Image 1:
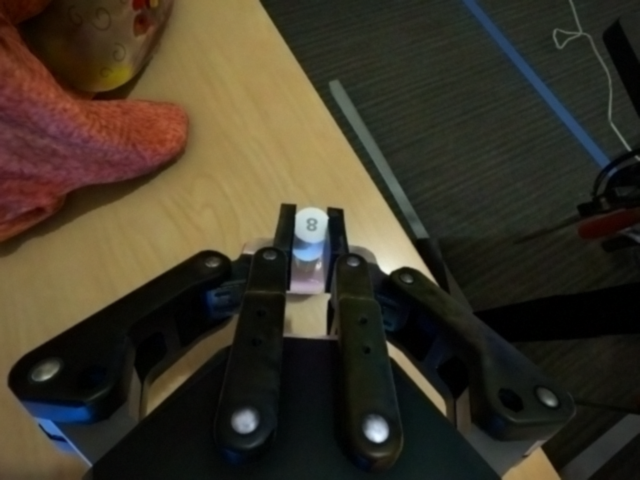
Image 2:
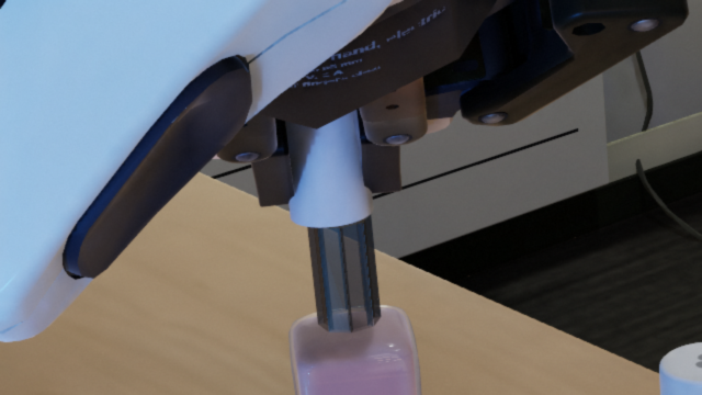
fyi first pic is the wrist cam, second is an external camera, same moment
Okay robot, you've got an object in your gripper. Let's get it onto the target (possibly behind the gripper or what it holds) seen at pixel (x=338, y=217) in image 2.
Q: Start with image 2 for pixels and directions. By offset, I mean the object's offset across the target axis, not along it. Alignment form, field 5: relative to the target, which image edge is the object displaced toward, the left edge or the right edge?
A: Left edge

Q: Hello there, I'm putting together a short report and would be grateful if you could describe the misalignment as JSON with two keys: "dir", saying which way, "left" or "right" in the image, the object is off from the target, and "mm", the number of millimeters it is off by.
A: {"dir": "left", "mm": 1.4}

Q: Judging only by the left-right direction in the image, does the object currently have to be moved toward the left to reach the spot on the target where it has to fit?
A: No

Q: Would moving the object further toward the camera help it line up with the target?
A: Yes

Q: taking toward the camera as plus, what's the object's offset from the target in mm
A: -2.2 mm

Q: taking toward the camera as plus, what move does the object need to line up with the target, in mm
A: +2.2 mm
